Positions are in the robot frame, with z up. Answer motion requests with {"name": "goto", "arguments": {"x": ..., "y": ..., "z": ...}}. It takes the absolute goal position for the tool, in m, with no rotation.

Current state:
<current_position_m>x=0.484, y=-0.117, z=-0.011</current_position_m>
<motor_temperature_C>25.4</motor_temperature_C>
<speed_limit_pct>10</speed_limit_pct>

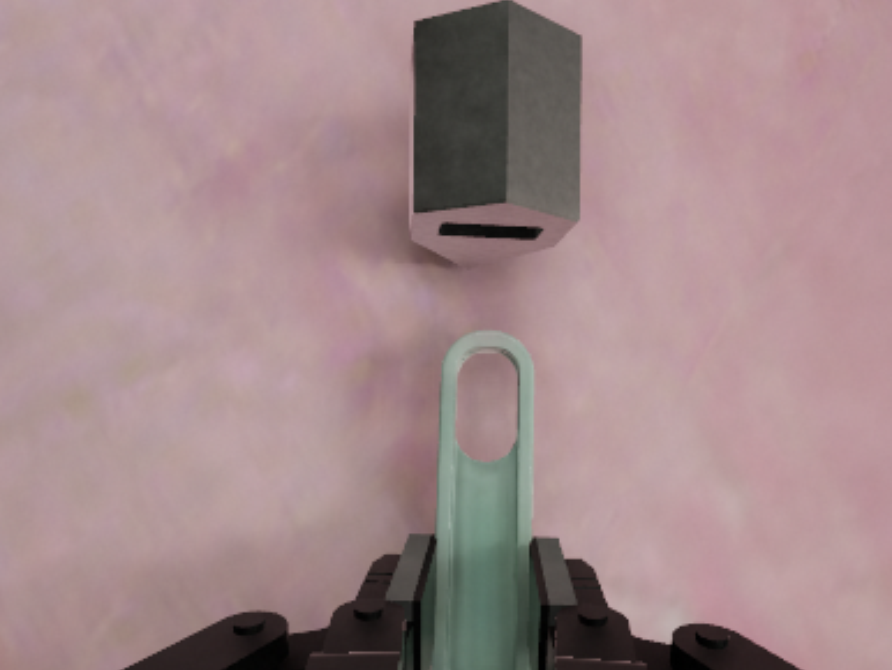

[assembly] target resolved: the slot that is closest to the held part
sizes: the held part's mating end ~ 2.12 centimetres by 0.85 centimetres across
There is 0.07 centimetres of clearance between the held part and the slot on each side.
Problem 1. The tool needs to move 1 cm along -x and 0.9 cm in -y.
{"name": "goto", "arguments": {"x": 0.474, "y": -0.126, "z": -0.011}}
